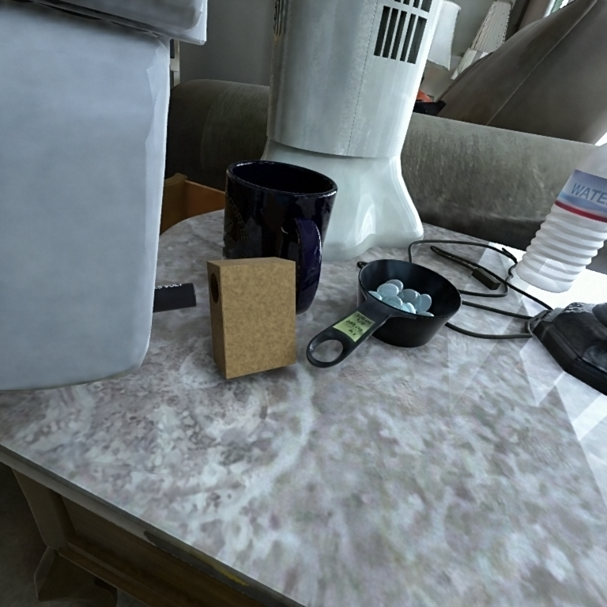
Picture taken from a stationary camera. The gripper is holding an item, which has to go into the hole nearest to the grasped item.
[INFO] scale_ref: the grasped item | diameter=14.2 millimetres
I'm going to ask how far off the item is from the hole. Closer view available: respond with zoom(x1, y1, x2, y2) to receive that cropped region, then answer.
zoom(130, 240, 230, 340)
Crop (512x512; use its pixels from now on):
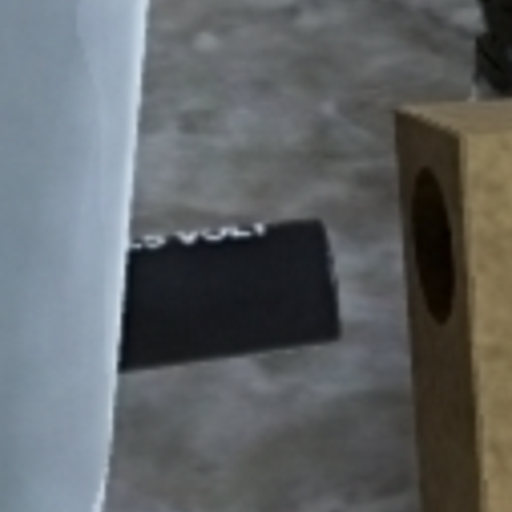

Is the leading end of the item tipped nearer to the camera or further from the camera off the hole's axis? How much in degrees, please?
Nearer, 7 deg

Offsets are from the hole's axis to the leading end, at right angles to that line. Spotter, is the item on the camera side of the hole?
No

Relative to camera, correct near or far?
Near

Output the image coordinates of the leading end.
(334, 279)

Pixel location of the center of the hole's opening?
(432, 246)

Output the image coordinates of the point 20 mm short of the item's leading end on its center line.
(140, 305)

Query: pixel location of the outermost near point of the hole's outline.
(452, 243)

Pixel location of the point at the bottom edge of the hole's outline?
(441, 325)

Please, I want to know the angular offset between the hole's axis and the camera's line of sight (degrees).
77 deg

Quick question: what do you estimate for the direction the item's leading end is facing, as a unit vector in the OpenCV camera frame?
[0.92, -0.14, 0.36]

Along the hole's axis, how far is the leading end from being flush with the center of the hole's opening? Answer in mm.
9.9 mm

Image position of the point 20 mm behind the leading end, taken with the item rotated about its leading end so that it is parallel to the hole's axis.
(140, 299)

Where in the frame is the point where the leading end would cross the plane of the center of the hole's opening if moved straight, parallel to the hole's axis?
(424, 270)
